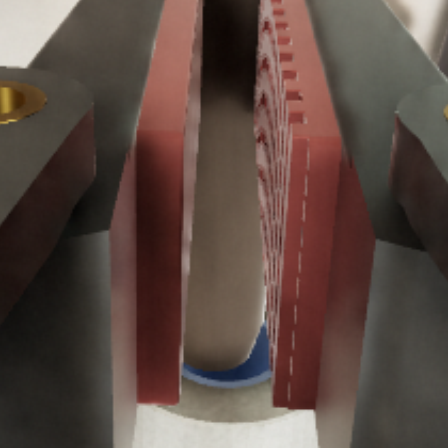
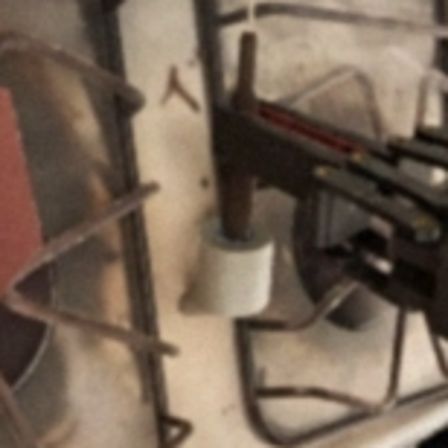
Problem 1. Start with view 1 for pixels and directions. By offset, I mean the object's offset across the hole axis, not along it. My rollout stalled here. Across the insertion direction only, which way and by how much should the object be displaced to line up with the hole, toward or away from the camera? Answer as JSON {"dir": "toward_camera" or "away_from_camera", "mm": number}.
{"dir": "away_from_camera", "mm": 2}

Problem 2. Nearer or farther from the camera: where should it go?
farther

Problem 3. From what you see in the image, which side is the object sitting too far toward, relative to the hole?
The left

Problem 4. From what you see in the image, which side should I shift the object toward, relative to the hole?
The right

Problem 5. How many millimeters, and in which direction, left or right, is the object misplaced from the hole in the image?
2 mm, left
